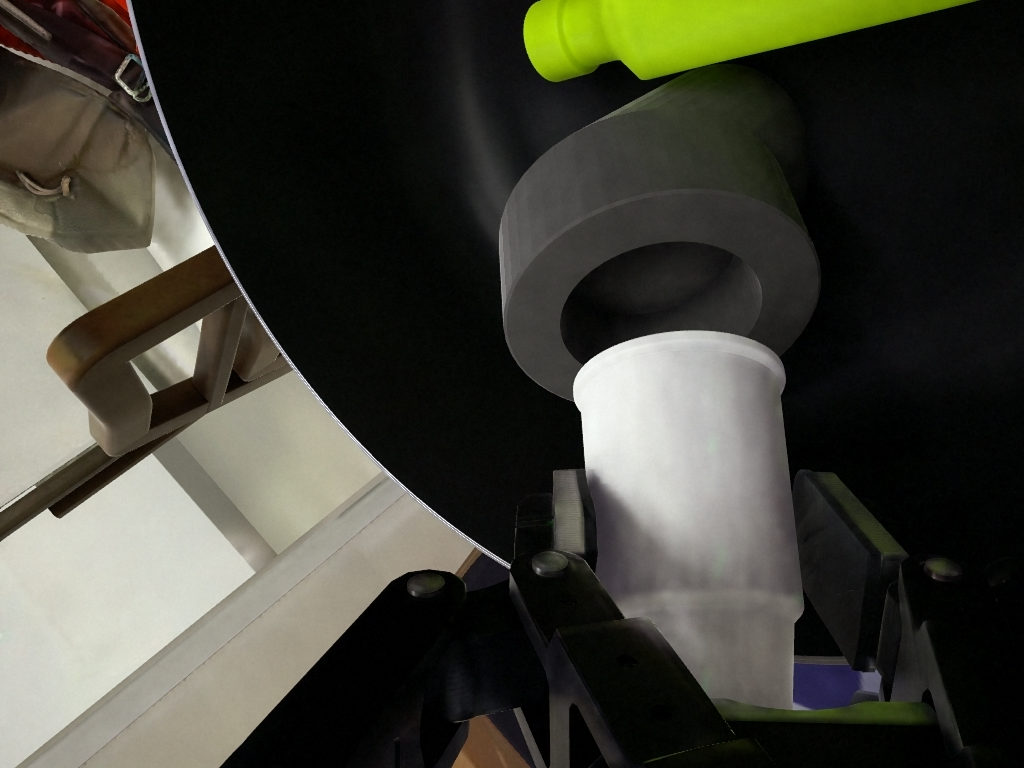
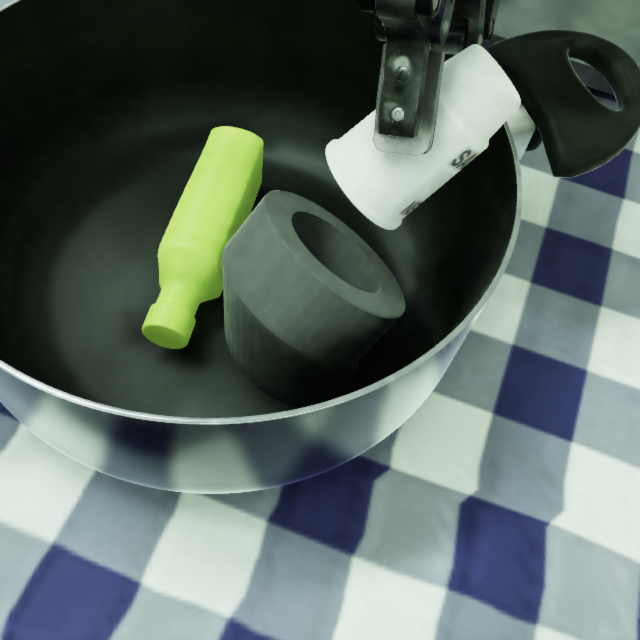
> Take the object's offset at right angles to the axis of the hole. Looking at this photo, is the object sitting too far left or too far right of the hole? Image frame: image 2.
It's sitting too far left.
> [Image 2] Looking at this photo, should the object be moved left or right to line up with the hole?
It should be moved right.
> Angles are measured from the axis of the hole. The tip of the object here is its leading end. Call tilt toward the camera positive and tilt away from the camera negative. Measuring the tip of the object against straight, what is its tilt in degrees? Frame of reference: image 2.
-6°
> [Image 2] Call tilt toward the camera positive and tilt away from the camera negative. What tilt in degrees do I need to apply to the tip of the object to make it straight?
+6°
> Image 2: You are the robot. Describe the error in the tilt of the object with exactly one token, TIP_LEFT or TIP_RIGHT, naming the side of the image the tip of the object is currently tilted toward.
TIP_LEFT
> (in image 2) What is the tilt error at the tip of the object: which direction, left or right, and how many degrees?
Left, 10°
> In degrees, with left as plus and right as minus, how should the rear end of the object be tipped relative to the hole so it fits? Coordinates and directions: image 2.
+10°
